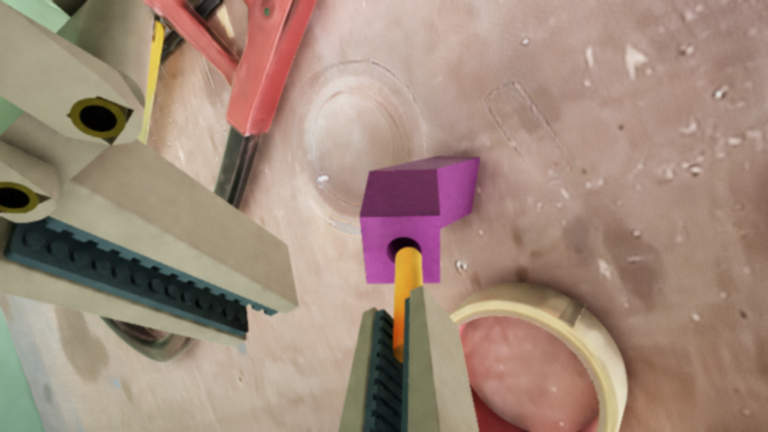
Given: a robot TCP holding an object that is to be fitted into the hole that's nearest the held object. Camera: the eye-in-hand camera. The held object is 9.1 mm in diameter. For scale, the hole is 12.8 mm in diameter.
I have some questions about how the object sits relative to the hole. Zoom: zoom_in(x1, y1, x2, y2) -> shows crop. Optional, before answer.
zoom_in(340, 190, 450, 300)
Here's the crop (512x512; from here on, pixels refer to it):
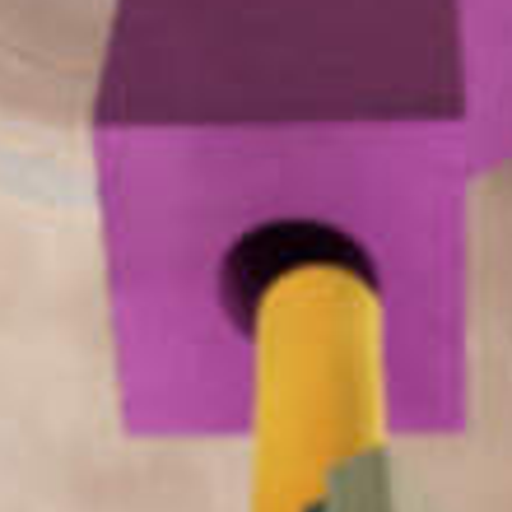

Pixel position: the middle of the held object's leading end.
(319, 293)

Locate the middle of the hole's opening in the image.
(297, 287)

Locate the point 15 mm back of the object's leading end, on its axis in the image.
(319, 429)

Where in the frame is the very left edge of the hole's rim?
(215, 283)

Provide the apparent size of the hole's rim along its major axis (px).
164

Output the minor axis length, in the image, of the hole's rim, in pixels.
133

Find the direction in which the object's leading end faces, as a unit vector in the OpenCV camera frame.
[0.04, -0.57, 0.82]

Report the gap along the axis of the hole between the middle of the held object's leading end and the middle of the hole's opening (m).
0.005

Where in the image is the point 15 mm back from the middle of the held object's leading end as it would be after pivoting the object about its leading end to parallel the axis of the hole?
(315, 418)

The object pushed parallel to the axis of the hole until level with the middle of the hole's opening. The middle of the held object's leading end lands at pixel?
(320, 256)

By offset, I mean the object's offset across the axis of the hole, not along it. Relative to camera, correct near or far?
Far

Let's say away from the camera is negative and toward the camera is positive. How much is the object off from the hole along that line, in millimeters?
+3 mm

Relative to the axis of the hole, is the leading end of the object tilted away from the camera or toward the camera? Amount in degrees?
4° toward

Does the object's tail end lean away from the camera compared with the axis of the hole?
yes
